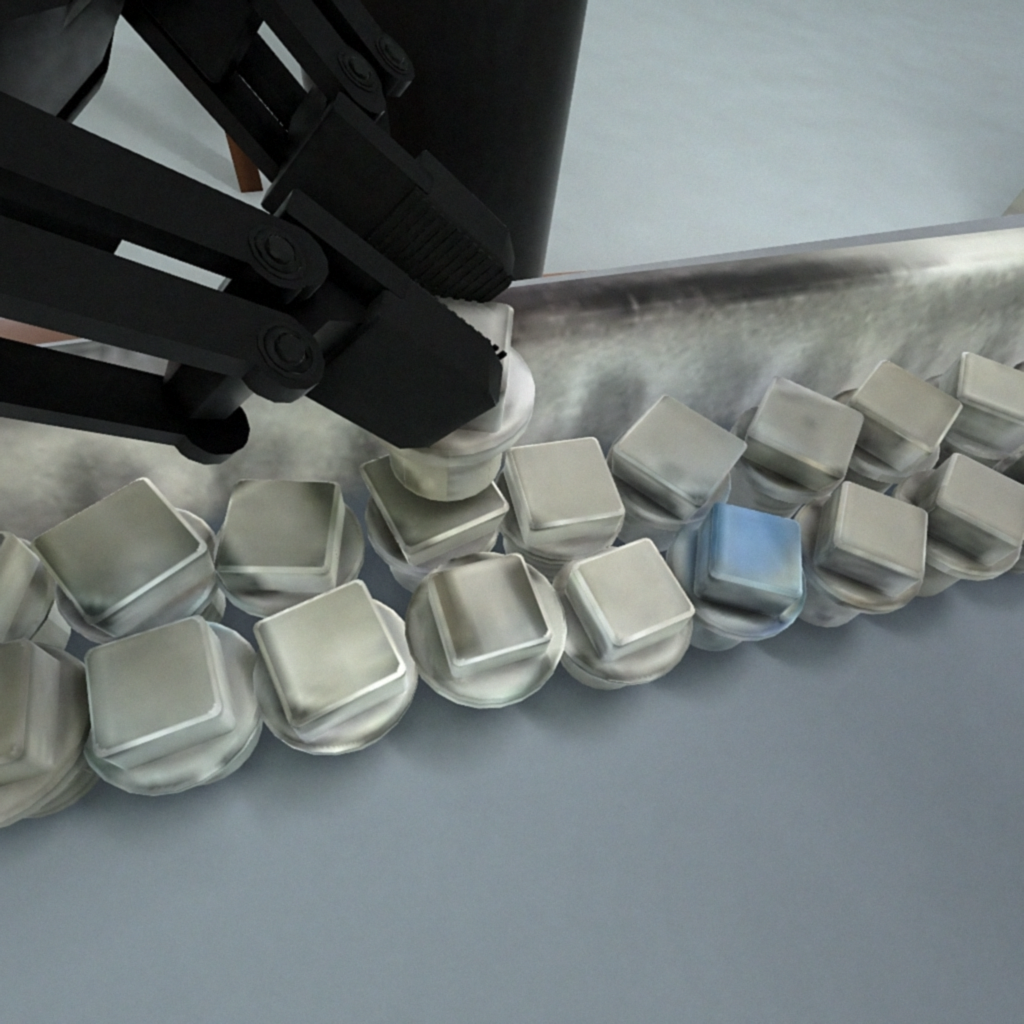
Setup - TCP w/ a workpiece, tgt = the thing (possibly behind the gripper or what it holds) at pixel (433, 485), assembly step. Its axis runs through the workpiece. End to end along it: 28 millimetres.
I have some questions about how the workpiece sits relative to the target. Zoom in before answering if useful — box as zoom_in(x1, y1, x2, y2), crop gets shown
zoom_in(350, 340, 630, 620)
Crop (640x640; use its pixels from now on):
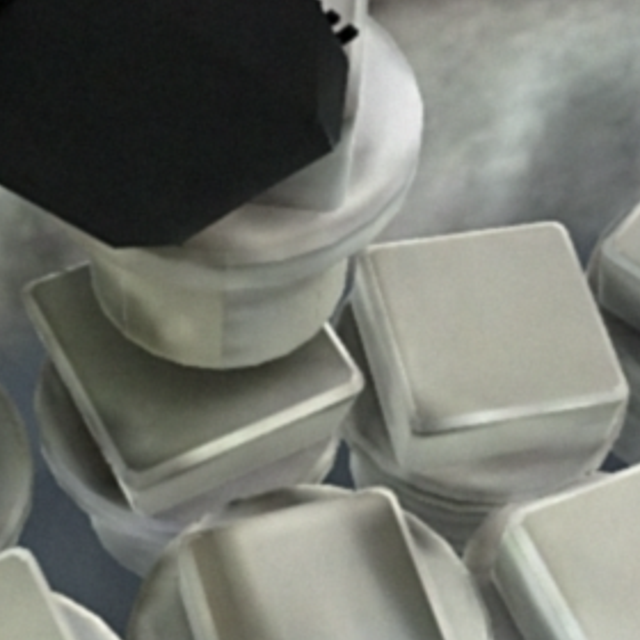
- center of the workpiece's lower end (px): (219, 269)
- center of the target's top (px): (191, 331)
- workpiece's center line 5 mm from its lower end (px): (219, 229)
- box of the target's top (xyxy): [12, 193, 372, 489]
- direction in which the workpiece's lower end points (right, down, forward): [-0.10, 0.53, 0.84]
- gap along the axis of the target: 5.0 mm
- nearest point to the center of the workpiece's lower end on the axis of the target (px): (191, 294)
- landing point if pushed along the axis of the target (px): (218, 306)

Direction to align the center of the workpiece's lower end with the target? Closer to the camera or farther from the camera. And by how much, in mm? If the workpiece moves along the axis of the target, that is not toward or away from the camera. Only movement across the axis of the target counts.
closer, 2.4 mm

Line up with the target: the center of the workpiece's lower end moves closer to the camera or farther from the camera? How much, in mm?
closer, 2.4 mm

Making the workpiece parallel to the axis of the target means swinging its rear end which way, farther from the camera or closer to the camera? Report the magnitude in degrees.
0°

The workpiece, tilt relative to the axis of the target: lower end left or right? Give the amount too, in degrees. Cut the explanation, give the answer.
0°
